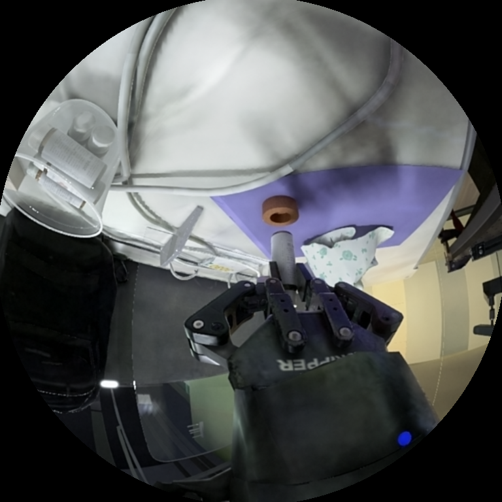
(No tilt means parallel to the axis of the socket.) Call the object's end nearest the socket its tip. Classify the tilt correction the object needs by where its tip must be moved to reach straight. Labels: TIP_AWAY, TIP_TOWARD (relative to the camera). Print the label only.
TIP_TOWARD

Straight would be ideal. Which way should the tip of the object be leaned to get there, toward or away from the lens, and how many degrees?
Toward the lens, 9°

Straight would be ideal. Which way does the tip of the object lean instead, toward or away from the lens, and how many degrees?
Away from the lens, 9°
